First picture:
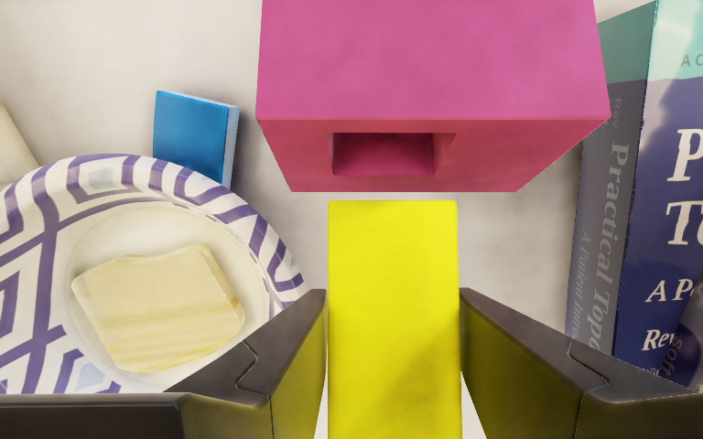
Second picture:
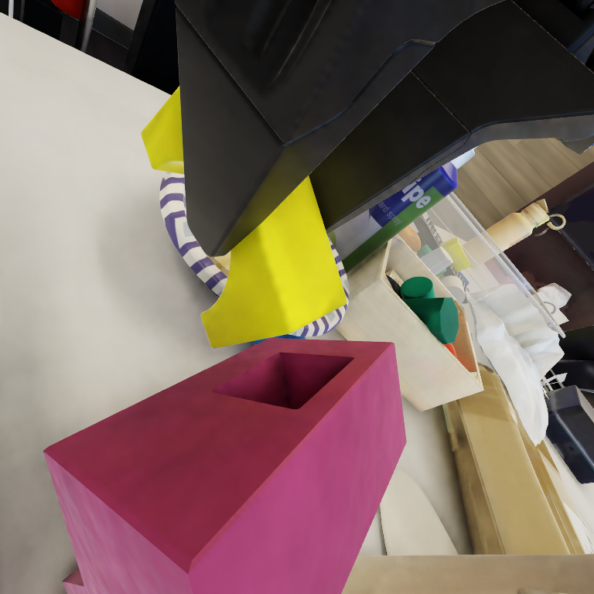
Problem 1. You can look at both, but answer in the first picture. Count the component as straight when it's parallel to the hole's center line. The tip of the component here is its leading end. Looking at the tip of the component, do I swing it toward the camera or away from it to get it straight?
Away

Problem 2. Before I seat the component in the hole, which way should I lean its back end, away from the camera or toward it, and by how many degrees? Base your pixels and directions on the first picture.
Toward the camera, by 9.9 degrees.

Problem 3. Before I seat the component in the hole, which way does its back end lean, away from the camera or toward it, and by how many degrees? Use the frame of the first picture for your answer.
Away from the camera, by 9.9 degrees.

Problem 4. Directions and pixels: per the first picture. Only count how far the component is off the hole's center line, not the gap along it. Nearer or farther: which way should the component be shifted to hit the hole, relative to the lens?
Farther
